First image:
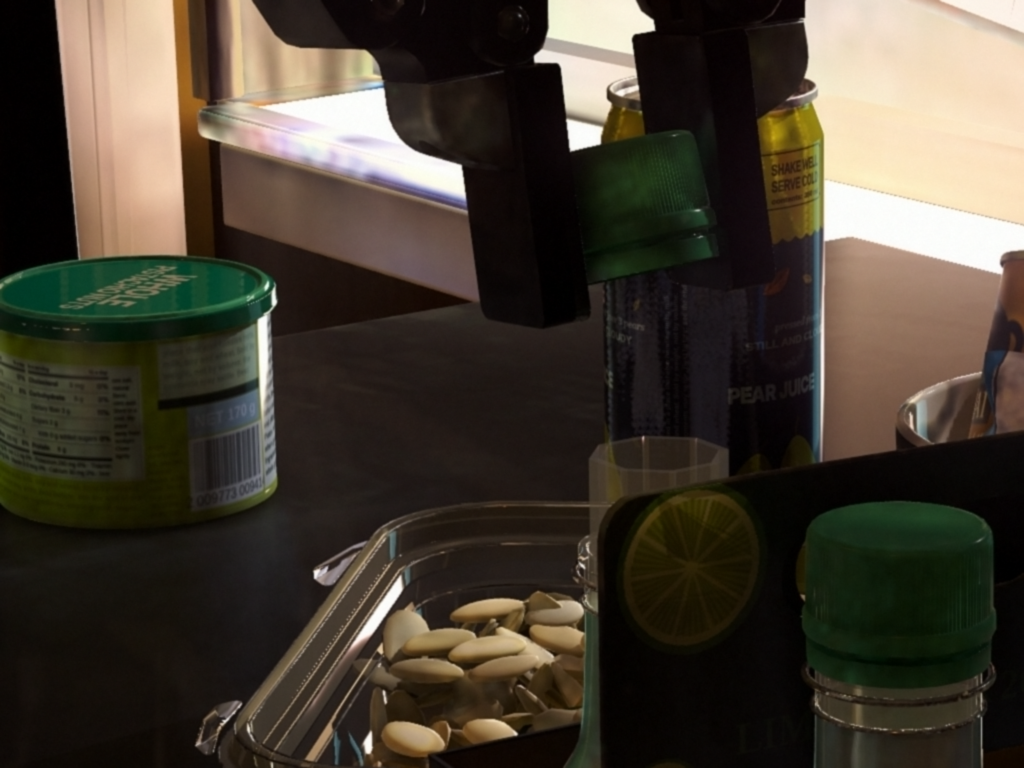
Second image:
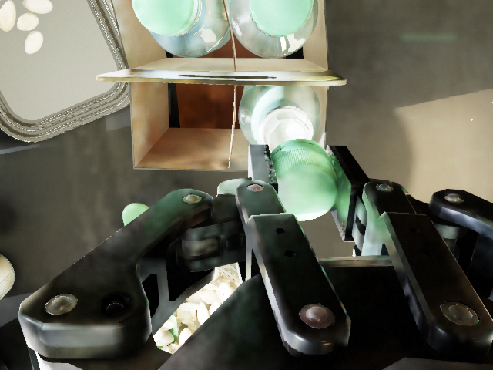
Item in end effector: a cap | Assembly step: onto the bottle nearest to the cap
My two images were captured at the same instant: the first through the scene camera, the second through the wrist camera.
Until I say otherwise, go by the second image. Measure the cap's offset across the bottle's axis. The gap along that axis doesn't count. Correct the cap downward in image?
No
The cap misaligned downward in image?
Yes
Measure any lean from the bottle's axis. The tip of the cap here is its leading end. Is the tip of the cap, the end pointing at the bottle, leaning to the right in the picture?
No
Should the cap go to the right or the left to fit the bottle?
It should go to the left.
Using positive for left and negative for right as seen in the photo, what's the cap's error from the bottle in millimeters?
-1 mm
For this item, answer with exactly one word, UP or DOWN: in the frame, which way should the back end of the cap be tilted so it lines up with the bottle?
UP
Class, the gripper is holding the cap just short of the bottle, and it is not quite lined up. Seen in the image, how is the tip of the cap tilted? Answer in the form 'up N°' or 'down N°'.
up 17°
